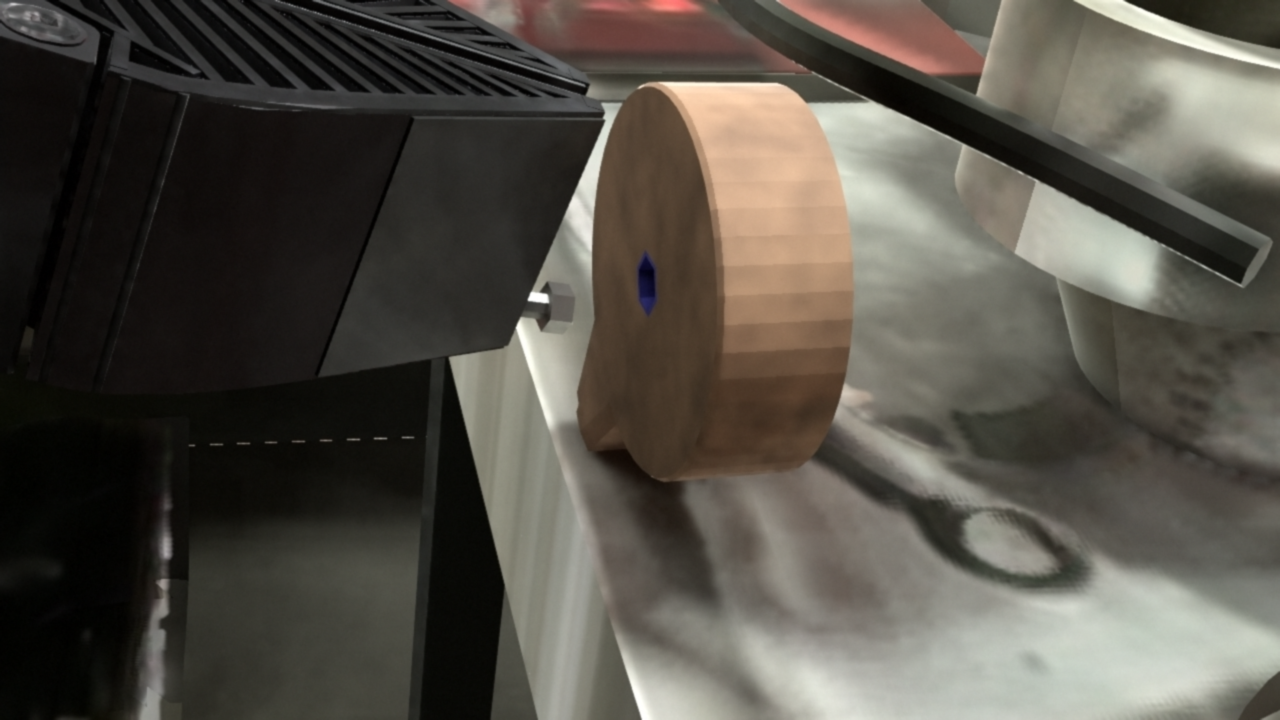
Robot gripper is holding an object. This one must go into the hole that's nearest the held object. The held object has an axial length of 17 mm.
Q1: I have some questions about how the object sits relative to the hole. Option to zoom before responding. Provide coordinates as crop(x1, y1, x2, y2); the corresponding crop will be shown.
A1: crop(490, 160, 820, 490)
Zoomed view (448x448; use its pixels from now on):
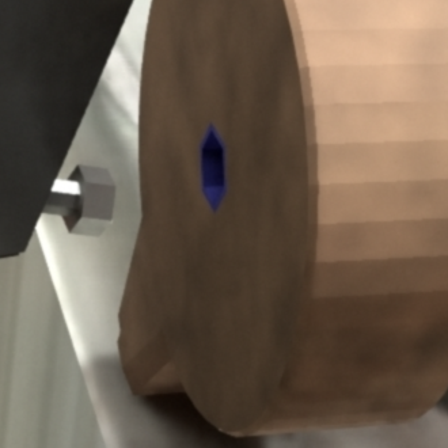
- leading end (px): [103, 202]
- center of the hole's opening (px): [213, 168]
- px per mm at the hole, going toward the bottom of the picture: 12.4
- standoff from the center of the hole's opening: 11.7 mm
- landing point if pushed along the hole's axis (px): [250, 196]
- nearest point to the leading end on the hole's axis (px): [72, 173]
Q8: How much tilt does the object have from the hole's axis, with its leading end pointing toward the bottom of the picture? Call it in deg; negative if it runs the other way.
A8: 9
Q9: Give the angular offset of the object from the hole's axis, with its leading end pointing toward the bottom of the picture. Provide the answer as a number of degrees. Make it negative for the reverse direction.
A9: 9
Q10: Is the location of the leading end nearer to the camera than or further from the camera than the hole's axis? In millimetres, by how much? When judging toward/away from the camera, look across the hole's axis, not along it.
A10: nearer, 8.9 mm
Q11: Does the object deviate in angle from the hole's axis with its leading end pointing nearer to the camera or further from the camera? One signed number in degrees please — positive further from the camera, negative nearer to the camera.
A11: 6
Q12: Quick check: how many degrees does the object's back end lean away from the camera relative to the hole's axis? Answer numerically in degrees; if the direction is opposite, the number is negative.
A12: -6
